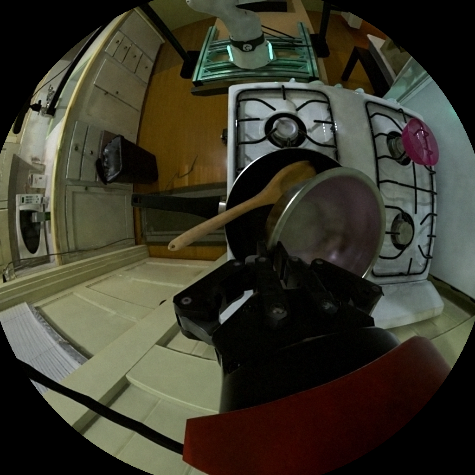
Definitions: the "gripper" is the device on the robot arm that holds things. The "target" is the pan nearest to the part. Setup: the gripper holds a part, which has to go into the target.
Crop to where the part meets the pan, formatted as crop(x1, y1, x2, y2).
crop(160, 60, 450, 350)
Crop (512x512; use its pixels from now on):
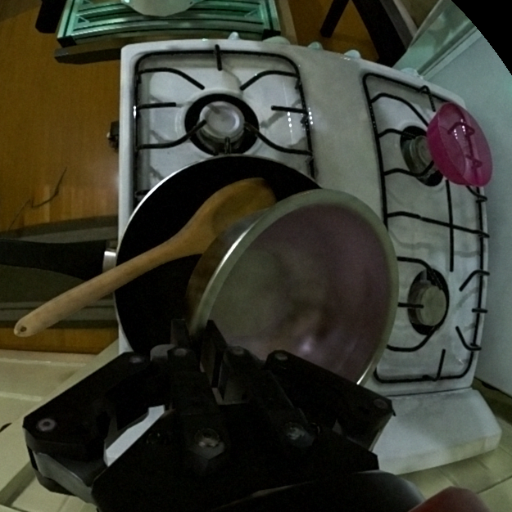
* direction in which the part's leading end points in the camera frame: [-0.18, -0.35, 0.92]
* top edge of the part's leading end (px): [257, 242]
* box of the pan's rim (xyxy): [116, 156, 364, 410]
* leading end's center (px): [250, 294]

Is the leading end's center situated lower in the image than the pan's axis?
yes
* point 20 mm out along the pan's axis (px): [250, 288]

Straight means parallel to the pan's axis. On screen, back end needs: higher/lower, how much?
Higher, 12°

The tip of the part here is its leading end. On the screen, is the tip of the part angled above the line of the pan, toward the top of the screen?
Yes
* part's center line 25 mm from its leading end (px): [266, 303]
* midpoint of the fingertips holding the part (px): [191, 335]
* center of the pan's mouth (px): [247, 287]
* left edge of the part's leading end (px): [202, 299]

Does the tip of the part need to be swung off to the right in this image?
Yes.

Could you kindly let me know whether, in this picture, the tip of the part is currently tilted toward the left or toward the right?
The tip is tilted toward the left.

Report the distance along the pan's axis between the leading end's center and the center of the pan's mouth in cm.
Can't tell exactly when looking along the axis: roughly 1.60 to 4.70 cm. A side view would settle it.
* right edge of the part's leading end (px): [290, 290]
